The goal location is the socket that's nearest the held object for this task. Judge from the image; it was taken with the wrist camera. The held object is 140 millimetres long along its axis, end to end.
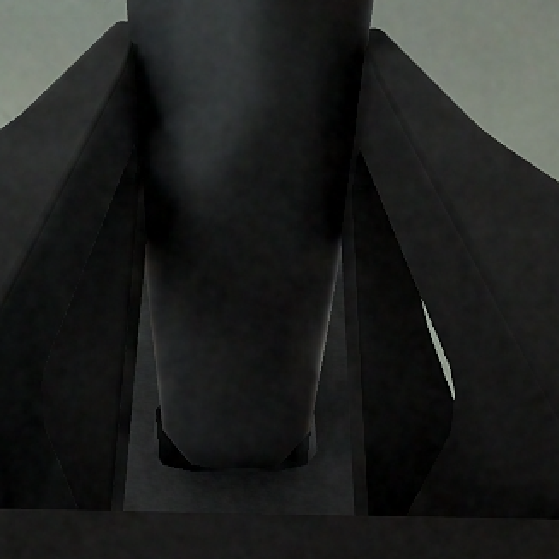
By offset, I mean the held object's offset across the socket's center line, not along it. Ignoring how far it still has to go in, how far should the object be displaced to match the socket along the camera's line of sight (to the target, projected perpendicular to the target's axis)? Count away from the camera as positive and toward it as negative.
+6.1 mm

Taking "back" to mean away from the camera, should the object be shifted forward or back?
back

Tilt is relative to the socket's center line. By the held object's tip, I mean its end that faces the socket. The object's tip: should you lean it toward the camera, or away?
away

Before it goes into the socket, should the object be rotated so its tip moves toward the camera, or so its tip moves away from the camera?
It should be rotated so its tip moves away from the camera.

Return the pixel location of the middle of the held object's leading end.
(235, 447)

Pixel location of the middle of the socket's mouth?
(234, 430)

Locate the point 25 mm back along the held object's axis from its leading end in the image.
(239, 335)

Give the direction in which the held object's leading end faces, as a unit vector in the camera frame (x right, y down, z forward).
[-0.03, 0.68, 0.74]

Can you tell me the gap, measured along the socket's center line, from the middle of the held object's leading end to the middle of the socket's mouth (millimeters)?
2.2

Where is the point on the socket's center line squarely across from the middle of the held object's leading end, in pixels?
(234, 421)

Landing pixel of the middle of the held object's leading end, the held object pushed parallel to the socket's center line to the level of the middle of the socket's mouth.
(235, 455)
